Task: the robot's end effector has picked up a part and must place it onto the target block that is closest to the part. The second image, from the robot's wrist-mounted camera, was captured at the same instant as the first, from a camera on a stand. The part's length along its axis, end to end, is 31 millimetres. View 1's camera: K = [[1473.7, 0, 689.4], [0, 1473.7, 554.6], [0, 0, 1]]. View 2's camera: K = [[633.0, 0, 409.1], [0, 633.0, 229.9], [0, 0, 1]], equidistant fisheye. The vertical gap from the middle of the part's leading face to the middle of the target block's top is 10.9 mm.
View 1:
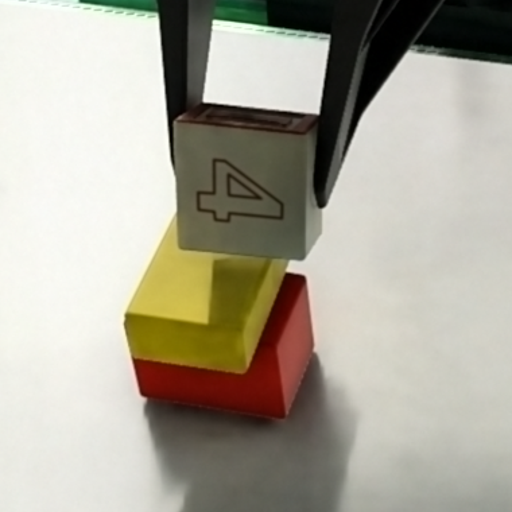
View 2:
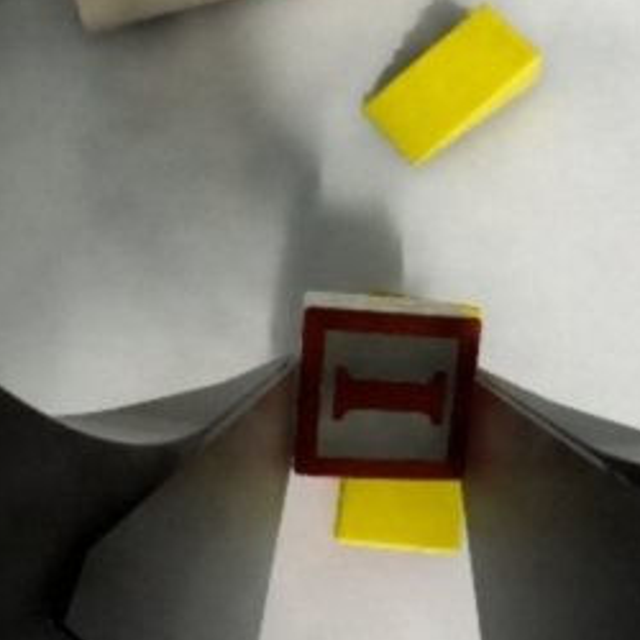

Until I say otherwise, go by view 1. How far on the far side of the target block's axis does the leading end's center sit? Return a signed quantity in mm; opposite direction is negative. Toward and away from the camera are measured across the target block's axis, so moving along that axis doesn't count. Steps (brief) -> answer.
Leading end at (252, 242), target block at (215, 248)
Gap along the axis ≈ 10.9 mm
Pushed straight on, it lands at (255, 277)
Its miss has a component of 31.0 px nearer to the camera
Scale that way ≈ 2.41 px/mm
Offset = 31.0 / 2.41 = 12.9 mm
So: -12.9

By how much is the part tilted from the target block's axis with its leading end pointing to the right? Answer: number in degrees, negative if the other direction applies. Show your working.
Leading end at (252, 242)
30 mm back along its center line: (252, 118)
If it were straight, that would be at (243, 136)
The difference has a component of 10.7 px to the right
At about 4.4 px/mm, that's 10.7 / 4.4 = 2.4 mm
Its tail end leans asin(2.4 / 30) = 5° that way, so its leading end points to the left
So: -5

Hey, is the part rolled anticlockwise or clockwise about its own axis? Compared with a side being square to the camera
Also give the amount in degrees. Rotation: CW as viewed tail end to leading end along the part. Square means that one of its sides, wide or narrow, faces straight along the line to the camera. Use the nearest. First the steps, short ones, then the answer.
Across its leading end, its midline runs from (189, 236) to (314, 248)
Square to the camera, that would run from (188, 238) to (315, 245)
So it's rolled about 10° clockwise
So: clockwise, 10°

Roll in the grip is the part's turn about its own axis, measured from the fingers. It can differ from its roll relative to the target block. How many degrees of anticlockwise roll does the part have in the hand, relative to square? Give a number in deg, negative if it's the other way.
-1

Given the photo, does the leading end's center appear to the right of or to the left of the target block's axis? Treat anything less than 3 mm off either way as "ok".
right

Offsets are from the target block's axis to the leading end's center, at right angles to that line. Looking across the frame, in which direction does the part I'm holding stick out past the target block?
To the right.

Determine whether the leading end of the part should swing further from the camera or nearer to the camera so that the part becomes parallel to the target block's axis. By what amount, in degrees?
further, 22°

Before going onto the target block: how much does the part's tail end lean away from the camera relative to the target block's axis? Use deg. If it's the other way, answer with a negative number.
22

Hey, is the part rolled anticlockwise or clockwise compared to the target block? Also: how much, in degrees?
anticlockwise, 5°

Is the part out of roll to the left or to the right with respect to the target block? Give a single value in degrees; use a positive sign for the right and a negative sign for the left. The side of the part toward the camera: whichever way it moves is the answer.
5

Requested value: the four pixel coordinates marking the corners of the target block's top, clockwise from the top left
(191, 175), (299, 191), (242, 329), (122, 311)

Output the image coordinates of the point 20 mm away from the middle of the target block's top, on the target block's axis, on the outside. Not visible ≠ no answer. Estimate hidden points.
(208, 181)

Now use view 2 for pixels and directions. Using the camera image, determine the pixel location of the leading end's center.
(369, 364)

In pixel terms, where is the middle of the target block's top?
(413, 420)

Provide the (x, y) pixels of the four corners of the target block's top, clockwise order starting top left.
(366, 288), (483, 306), (461, 554), (334, 542)

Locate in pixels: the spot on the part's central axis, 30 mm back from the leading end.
(387, 401)

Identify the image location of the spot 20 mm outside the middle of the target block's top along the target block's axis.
(431, 411)

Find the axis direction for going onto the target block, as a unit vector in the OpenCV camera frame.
[-0.18, 0.38, 0.91]

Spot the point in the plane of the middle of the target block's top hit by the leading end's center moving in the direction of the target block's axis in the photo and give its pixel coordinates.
(364, 373)

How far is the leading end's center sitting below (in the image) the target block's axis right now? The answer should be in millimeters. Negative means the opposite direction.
-10.8
